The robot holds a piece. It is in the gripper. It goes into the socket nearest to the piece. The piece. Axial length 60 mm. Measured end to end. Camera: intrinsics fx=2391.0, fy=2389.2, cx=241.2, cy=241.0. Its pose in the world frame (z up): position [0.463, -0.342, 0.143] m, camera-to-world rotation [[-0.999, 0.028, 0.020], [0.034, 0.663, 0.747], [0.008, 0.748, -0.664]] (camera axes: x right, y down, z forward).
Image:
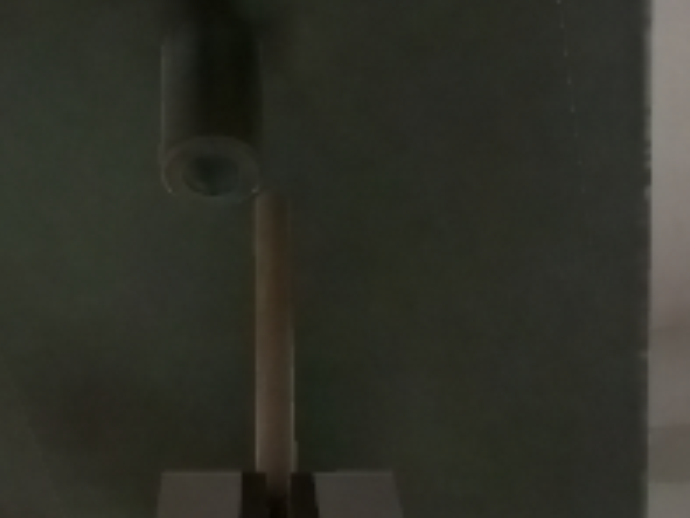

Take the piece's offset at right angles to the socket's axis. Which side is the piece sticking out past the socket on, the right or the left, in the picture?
right

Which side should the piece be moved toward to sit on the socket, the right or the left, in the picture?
left

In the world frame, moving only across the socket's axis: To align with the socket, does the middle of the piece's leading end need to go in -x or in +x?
+x

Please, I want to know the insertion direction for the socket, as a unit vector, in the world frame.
[0.00, 0.00, -1.00]

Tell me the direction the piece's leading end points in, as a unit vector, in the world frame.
[0.00, 0.12, -0.99]

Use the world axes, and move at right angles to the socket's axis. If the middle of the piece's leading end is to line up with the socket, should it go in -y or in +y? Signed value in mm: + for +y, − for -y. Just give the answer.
4.3

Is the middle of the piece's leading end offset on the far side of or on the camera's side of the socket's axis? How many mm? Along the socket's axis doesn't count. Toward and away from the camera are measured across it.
4.4 mm to the camera's side

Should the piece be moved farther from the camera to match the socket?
Yes

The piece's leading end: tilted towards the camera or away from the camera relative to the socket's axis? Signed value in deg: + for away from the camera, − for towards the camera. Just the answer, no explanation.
7

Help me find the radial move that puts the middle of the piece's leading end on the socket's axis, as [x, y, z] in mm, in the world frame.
[4.5, 4.3, 0.0]
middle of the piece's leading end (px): [271, 201]
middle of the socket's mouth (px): [212, 175]
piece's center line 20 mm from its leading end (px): [274, 395]
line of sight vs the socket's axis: 47°
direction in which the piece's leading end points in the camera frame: [0.00, -0.66, 0.75]
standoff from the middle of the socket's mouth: 6.8 mm
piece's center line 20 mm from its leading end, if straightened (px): [276, 419]
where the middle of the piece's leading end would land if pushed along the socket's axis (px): [270, 134]
